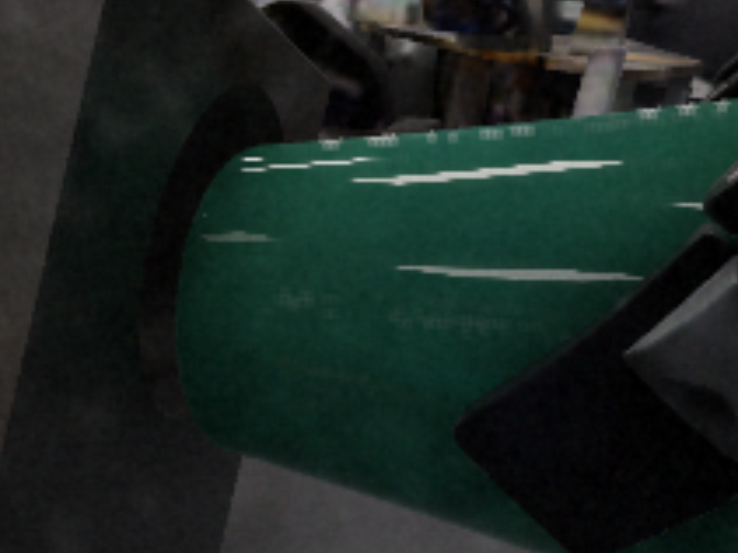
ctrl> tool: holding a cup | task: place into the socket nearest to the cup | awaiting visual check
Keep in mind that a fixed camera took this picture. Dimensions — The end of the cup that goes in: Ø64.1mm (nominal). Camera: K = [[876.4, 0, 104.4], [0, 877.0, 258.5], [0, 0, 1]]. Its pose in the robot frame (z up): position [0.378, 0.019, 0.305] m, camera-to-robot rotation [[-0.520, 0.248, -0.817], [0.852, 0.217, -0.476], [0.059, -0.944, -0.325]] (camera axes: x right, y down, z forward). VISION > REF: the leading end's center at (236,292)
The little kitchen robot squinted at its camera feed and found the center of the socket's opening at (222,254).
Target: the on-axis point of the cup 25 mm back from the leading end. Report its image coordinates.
(363,309)
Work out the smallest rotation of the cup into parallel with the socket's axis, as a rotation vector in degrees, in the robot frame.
[-7, 0, 2]
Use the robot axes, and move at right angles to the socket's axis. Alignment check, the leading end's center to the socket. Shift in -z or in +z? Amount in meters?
0.0074 m +z
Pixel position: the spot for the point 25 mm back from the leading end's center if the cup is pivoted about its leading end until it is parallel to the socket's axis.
(362,324)
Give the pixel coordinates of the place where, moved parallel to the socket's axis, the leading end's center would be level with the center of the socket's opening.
(220,288)
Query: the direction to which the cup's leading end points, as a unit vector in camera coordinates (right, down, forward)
[-0.84, -0.10, 0.54]
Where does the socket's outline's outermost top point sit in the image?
(262,89)
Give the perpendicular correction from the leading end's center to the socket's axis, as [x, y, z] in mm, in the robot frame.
[0.9, 0.0, 7.4]
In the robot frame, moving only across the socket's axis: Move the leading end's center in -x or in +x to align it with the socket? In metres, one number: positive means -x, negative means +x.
-0.0009
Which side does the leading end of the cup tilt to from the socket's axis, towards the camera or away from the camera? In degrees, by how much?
4.4 deg away
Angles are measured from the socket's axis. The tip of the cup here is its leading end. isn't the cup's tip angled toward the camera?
no
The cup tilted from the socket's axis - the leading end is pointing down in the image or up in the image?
Down
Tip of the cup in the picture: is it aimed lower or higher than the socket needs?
lower
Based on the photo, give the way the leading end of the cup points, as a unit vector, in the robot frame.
[-0.03, -0.99, -0.13]
